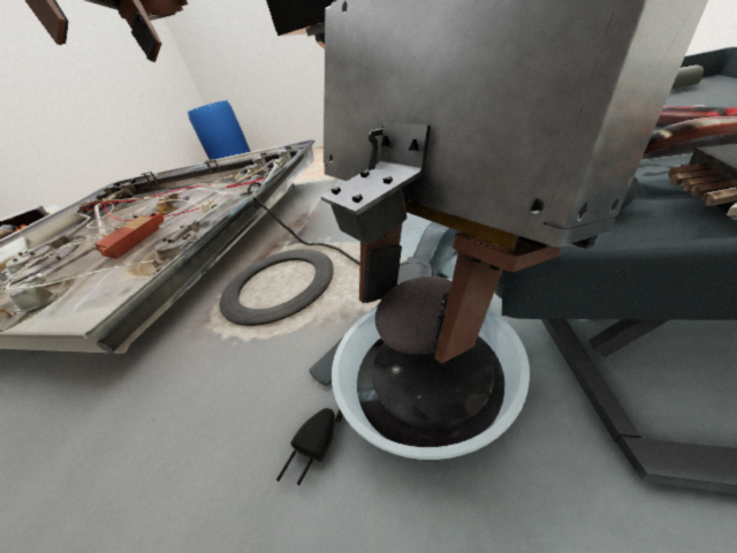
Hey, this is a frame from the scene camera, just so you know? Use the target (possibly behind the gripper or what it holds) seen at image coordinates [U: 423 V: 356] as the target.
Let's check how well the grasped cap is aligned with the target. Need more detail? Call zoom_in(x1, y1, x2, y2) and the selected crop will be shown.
zoom_in(220, 140, 570, 490)
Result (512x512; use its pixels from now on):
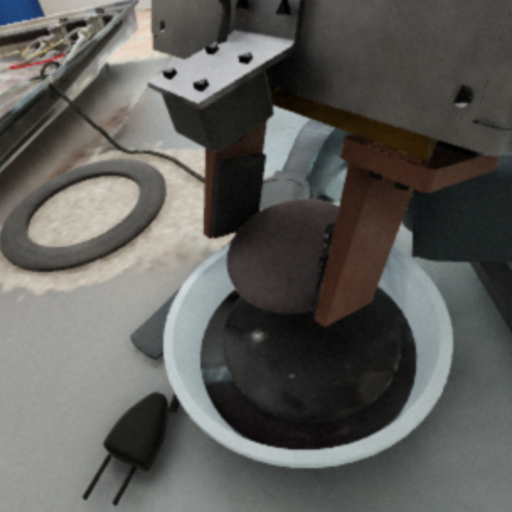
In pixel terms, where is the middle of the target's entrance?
[297, 316]
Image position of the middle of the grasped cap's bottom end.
[295, 254]
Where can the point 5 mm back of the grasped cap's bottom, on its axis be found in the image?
[292, 246]
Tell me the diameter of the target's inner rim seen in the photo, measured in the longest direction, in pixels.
267 px
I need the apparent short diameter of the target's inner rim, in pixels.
219 px
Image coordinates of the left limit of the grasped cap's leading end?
[229, 268]
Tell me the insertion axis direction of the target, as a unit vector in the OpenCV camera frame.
[0.21, 0.79, 0.58]
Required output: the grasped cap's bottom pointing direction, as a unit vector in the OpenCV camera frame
[0.31, 0.70, 0.64]
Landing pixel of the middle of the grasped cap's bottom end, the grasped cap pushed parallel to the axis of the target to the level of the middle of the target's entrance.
[298, 278]
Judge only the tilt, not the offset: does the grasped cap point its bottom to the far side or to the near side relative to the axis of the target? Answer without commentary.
far side
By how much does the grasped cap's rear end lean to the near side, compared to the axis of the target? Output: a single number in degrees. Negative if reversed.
6
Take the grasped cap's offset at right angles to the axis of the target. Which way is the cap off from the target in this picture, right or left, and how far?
Right, 3 mm
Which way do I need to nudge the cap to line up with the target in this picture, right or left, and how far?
Left, 3 mm
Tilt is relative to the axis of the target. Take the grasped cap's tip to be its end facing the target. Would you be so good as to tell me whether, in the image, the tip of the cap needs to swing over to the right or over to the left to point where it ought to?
It needs to swing 6° over to the left.
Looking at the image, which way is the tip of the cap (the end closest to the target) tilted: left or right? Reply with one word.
right
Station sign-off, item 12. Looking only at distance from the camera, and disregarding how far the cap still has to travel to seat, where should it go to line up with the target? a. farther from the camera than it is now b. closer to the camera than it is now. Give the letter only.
b
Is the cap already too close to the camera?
No
